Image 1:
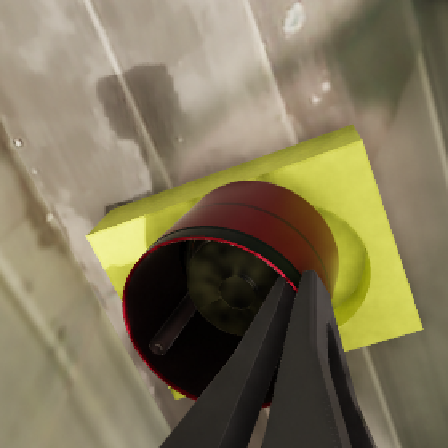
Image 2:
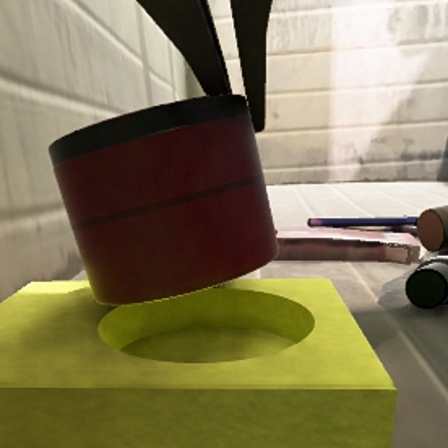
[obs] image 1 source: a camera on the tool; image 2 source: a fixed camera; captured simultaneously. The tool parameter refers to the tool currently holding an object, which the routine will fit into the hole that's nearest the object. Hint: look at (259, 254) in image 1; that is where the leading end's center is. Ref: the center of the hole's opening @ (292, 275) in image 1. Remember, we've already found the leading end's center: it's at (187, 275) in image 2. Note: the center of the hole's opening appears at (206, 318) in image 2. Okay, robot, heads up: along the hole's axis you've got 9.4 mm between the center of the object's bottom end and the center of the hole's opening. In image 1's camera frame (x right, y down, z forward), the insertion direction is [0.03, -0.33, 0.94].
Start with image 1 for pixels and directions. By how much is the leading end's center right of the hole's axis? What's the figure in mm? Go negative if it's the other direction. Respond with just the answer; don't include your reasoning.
-14.6
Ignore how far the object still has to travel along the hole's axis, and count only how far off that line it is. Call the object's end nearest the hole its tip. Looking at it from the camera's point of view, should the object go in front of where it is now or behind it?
behind
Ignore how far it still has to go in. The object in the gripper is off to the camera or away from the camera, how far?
To the camera, 14.0 mm.
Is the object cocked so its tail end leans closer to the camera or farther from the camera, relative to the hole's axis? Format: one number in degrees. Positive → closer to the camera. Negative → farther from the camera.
-2.3
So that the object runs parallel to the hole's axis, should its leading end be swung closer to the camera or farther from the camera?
Farther
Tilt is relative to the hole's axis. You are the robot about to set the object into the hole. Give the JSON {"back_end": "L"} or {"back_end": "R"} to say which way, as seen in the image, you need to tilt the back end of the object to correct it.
{"back_end": "R"}
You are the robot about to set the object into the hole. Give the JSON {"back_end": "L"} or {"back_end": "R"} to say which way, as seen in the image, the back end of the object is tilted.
{"back_end": "L"}
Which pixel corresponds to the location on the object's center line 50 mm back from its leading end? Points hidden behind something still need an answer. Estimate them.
(215, 328)
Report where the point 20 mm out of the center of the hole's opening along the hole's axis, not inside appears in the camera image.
(292, 300)
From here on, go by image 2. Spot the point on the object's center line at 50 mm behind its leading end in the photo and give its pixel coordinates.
(148, 127)
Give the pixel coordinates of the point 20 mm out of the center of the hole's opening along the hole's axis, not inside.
(203, 256)
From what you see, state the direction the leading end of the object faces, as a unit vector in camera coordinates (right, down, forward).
[0.24, 0.94, 0.26]
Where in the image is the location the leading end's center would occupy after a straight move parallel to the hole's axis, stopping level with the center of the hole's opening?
(188, 300)
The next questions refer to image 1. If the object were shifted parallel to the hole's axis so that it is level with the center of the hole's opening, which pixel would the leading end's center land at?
(261, 244)
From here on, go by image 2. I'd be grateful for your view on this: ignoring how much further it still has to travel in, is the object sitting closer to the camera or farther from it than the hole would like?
farther
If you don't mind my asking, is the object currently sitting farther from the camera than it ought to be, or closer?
farther
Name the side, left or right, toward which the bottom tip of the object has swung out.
right
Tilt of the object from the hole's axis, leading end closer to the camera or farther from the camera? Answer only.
Closer
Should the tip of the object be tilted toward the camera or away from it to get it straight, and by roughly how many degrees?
Away from the camera, 4.4°
